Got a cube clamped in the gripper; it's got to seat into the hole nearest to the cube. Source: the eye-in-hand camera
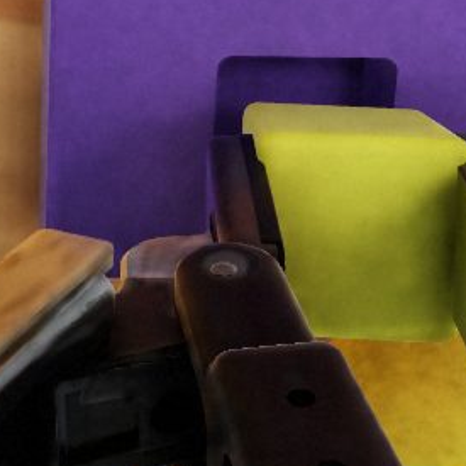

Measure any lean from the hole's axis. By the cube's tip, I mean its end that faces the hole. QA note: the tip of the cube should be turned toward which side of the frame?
Left

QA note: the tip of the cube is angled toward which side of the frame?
Right

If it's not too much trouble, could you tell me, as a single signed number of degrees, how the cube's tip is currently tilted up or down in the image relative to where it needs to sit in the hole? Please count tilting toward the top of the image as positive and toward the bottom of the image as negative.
-7°

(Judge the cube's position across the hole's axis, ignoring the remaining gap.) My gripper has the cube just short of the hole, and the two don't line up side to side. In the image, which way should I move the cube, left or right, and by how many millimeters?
Left, 2.7 mm

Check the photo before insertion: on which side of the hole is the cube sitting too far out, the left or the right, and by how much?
The right, 2.7 mm

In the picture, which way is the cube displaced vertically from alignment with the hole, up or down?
Down

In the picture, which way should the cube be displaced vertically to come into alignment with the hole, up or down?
Up
